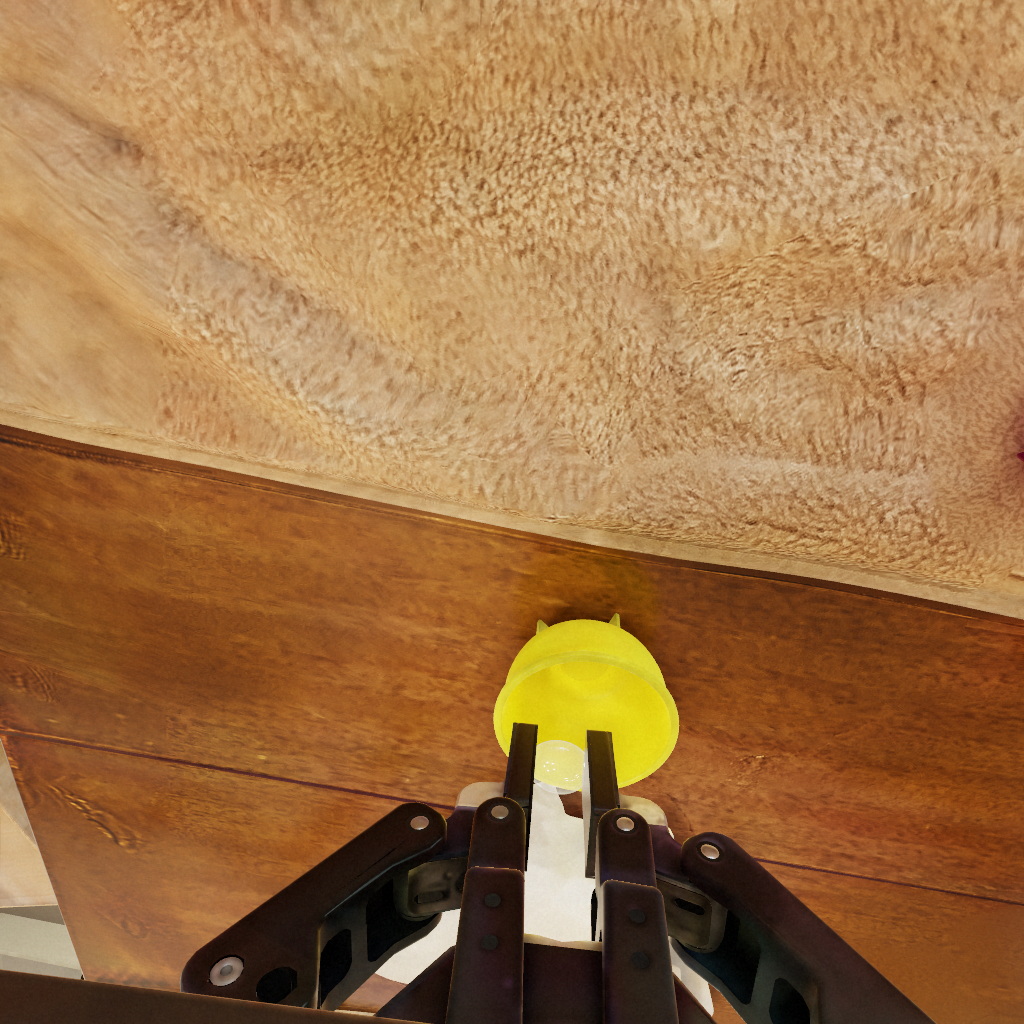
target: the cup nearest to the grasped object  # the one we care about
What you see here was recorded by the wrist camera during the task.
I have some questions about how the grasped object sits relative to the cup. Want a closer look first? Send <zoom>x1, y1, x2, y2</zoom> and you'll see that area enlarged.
<zoom>340, 490, 780, 930</zoom>
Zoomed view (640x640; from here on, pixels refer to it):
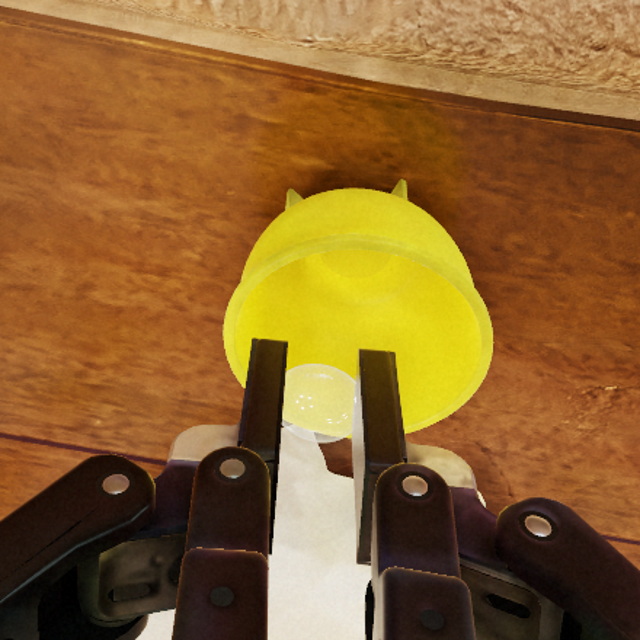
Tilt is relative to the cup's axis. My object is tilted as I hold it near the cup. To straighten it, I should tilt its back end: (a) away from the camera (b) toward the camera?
a
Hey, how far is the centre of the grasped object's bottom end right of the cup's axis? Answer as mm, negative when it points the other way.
-8
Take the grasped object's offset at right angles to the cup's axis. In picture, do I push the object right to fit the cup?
Yes
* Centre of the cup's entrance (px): [356, 346]
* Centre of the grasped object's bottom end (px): [318, 392]
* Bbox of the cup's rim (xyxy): [234, 251, 481, 431]
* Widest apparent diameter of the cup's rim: 247 px
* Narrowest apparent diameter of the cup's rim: 181 px
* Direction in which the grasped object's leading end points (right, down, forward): [0.09, -0.41, 0.91]
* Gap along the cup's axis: 14 mm
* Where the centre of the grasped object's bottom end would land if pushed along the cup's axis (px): [320, 344]
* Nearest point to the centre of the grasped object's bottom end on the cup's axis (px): [356, 395]
